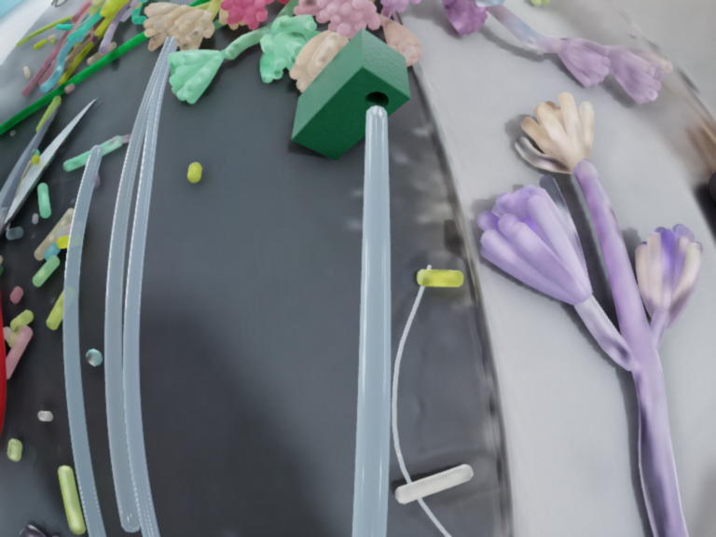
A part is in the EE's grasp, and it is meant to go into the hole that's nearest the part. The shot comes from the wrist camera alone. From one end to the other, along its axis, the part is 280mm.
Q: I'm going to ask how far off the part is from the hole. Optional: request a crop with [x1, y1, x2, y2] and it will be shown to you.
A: [320, 70, 430, 180]
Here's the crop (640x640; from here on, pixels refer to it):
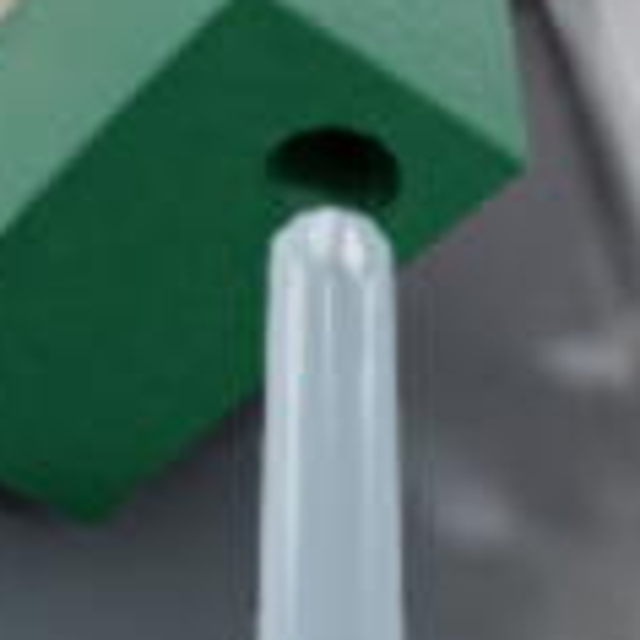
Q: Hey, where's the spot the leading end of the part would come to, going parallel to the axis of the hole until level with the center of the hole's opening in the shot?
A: (329, 189)
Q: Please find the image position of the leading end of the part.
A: (330, 232)
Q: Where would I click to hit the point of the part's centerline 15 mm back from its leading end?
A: (331, 409)
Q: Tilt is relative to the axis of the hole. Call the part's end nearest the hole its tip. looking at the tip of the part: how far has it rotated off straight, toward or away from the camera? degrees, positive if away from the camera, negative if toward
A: +4°
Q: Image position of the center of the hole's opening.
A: (331, 179)
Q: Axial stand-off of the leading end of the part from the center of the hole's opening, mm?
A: 4 mm
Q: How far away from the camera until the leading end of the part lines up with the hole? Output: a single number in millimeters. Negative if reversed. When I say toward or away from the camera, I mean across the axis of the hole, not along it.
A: -1
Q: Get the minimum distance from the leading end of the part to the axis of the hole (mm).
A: 1 mm
